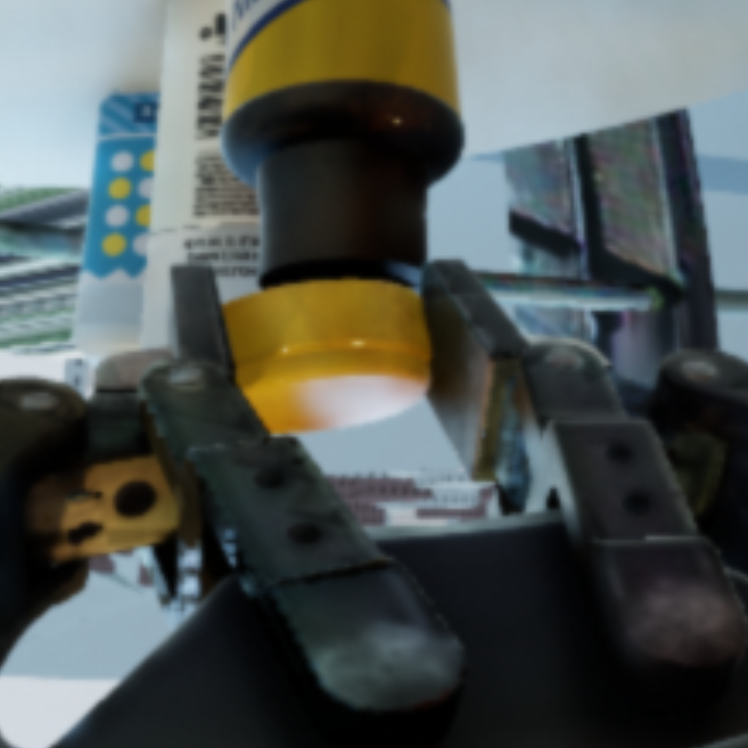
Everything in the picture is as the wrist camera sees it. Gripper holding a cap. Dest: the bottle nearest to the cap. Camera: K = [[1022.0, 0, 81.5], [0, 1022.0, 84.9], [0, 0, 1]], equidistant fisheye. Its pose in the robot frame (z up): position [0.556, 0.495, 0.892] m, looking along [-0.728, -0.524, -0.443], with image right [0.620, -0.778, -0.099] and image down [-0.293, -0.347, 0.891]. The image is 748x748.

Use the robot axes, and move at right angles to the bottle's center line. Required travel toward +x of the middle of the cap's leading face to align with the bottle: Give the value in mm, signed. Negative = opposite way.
-1
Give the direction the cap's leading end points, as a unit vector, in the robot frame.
[-0.16, 0.02, -0.99]
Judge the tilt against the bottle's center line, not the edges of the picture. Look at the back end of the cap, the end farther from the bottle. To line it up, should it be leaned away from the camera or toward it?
Away
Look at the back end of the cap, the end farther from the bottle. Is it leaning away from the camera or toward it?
Toward it
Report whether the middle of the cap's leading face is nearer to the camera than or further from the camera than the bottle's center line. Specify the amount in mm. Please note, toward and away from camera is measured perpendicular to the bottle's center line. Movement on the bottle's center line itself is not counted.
Hard to tell from this view: probably between 11 mm nearer and 1 mm nearer. A closer look or another angle would help.
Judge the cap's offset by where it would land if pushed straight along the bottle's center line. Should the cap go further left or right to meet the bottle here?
right
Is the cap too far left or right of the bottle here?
left
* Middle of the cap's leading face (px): (310, 323)
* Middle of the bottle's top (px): (342, 284)
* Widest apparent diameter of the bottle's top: 171 px
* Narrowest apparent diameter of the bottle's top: 47 px
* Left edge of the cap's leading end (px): (195, 335)
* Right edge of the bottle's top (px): (428, 284)
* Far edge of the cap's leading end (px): (311, 356)
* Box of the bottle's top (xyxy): [257, 258, 428, 305]
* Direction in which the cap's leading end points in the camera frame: [-0.01, -0.84, 0.54]
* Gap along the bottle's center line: 10 mm
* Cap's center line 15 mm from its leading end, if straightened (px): (306, 408)
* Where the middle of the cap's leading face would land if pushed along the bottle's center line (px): (311, 270)
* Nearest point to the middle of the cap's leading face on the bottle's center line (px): (342, 334)
